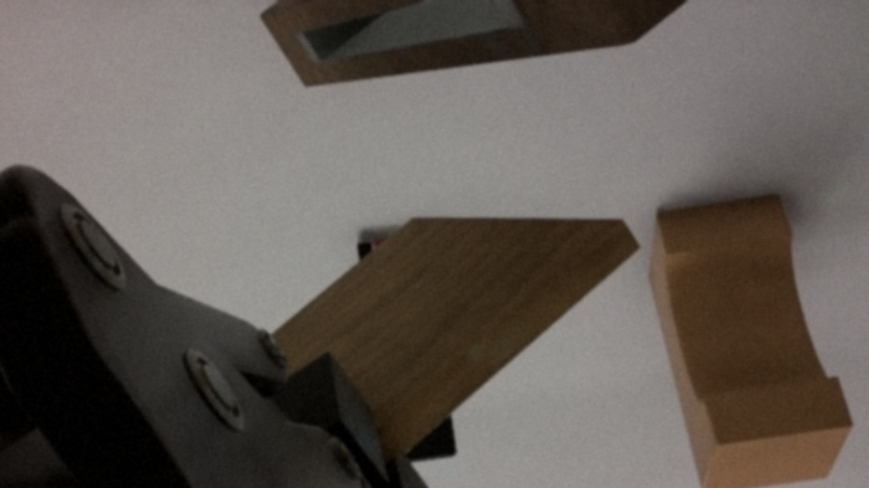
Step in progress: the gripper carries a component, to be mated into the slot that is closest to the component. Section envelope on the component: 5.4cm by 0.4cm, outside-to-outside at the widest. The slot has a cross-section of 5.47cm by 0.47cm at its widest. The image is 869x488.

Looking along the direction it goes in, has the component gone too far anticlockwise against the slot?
Yes

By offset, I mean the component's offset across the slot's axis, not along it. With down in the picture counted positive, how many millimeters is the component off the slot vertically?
28 mm

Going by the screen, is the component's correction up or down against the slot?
The correction is up on the screen.

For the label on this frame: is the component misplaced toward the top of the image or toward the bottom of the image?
Bottom
